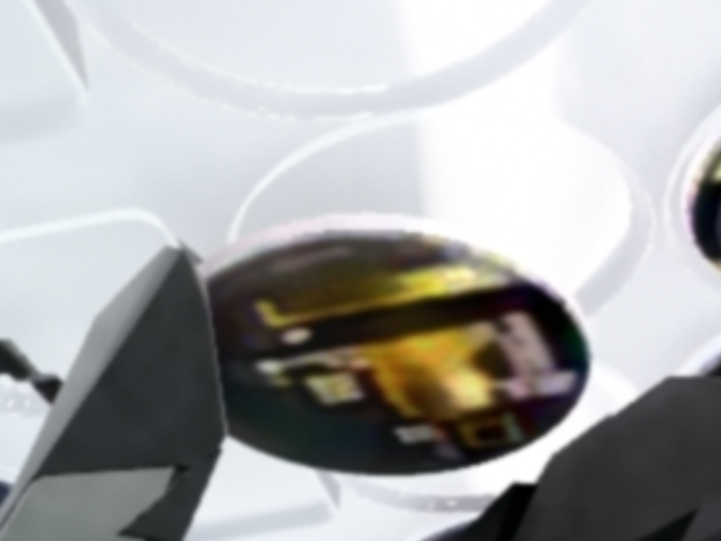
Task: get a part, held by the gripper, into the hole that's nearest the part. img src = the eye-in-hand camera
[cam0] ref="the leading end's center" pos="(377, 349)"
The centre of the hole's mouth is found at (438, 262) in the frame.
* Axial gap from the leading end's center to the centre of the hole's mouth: 11 mm

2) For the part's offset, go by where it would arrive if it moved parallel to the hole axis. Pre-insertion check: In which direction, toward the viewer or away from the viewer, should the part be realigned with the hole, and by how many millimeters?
Away from the viewer, 1 mm

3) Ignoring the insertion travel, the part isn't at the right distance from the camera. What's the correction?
Move it farther from the camera.
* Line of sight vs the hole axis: 55.1°

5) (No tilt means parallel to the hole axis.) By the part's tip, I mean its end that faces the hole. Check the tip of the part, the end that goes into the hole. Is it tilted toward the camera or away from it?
Away from it

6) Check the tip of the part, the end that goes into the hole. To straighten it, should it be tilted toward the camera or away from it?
Toward the camera
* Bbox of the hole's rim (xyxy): [229, 121, 647, 368]
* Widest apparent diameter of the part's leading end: 423 px
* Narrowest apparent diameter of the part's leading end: 243 px

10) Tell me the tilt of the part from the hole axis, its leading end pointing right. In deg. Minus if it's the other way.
6.7

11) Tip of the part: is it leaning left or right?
Right.
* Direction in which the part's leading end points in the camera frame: [0.03, -0.69, 0.72]
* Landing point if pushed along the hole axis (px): (369, 263)
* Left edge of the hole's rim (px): (230, 286)
